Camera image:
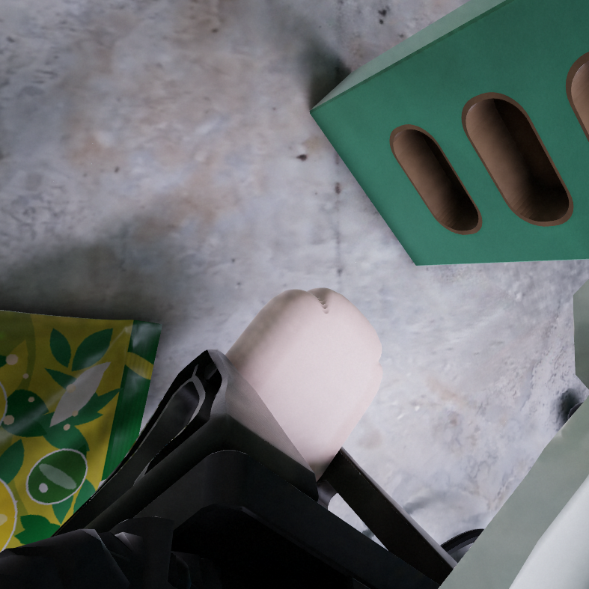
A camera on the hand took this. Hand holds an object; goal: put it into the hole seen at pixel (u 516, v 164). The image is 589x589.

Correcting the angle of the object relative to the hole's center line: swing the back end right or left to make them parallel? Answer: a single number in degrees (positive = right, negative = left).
-6
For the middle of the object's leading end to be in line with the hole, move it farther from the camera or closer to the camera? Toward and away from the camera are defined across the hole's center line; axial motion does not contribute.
Closer
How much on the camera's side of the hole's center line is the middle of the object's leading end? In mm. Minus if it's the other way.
-14.9
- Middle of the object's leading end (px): (352, 308)
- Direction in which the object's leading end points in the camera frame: [0.58, -0.77, 0.27]
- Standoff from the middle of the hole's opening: 61.2 mm
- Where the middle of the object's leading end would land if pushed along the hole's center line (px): (476, 174)
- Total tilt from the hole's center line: 6 degrees
